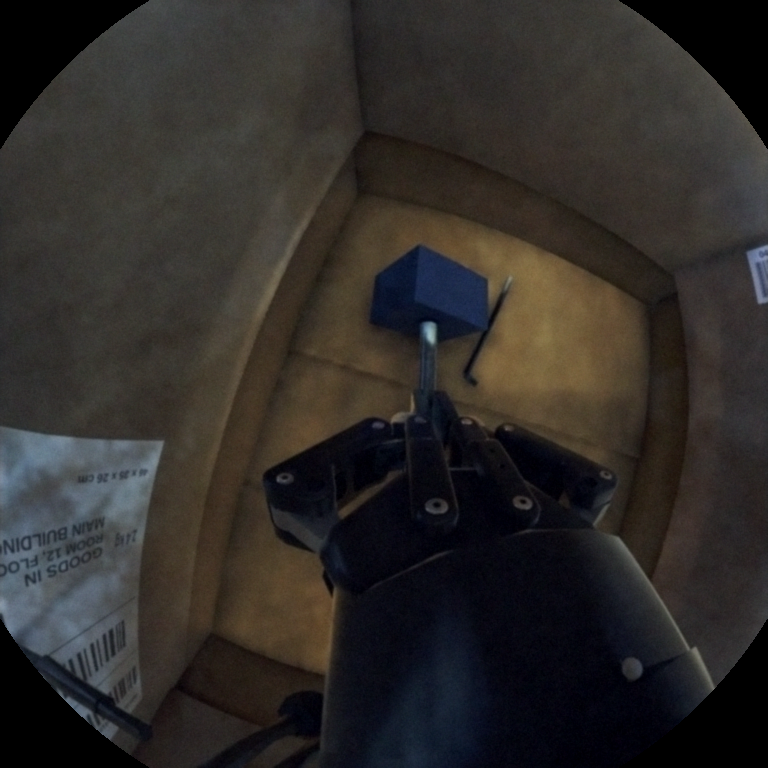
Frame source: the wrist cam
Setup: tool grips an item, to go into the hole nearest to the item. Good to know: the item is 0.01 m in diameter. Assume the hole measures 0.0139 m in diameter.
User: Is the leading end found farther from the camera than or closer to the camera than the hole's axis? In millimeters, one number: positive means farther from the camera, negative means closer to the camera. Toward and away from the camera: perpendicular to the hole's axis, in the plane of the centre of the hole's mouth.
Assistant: -1.8
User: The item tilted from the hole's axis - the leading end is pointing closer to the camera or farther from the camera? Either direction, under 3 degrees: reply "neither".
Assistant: neither
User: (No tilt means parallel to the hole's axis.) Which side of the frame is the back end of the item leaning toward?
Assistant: Right
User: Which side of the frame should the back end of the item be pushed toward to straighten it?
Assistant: Left
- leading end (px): [428, 324]
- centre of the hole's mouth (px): [428, 321]
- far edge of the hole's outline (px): [428, 325]
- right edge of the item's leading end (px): [436, 324]
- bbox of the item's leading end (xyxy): [420, 321, 436, 327]
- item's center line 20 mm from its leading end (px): [427, 355]
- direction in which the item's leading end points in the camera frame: [0.05, -0.99, 0.16]
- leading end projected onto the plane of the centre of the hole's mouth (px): [428, 320]
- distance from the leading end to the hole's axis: 1.8 mm
